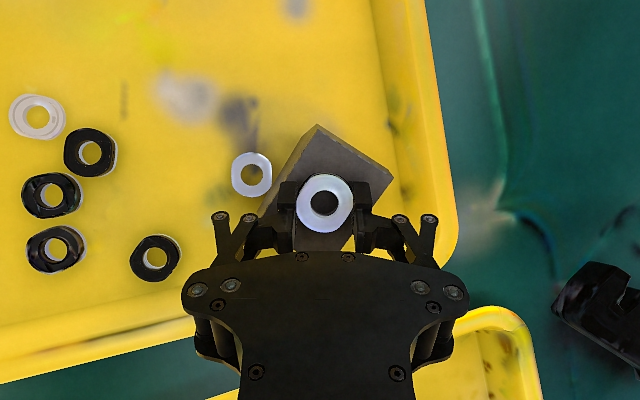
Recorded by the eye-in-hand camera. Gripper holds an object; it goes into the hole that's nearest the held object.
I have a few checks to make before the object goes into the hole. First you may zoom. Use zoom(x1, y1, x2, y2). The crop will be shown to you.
zoom(250, 120, 390, 260)
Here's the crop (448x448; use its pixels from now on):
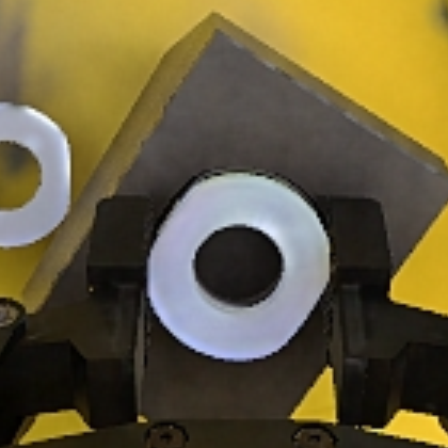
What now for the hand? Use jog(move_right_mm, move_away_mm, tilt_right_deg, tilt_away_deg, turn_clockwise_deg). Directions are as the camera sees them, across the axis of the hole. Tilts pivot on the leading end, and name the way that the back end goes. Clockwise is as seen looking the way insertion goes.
jog(-0.2, 2.1, 1, 8, 0)
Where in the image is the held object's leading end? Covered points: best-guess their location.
[237, 255]
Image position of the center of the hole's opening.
[236, 260]
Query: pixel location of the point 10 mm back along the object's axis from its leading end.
[238, 270]
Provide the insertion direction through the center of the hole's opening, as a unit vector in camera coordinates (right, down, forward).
[-0.03, -0.35, 0.94]
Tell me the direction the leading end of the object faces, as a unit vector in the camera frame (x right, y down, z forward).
[0.00, -0.22, 0.98]
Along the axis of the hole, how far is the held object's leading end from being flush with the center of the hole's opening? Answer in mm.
3.5 mm
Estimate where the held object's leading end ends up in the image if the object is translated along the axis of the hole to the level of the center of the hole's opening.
[237, 247]
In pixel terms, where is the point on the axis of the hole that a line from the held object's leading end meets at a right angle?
[237, 268]
